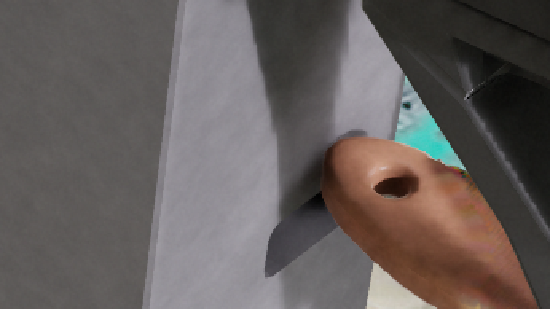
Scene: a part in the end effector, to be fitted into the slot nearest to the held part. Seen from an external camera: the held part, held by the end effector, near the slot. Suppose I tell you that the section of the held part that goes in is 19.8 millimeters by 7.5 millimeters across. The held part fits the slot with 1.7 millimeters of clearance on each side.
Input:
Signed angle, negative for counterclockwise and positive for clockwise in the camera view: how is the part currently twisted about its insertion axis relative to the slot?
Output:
-5°
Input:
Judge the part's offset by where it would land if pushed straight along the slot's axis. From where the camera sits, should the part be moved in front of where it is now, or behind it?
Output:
behind
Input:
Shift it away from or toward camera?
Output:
Away
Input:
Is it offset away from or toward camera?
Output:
Toward
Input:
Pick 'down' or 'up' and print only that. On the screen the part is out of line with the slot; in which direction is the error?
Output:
up
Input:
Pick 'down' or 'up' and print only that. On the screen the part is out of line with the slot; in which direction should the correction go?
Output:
down
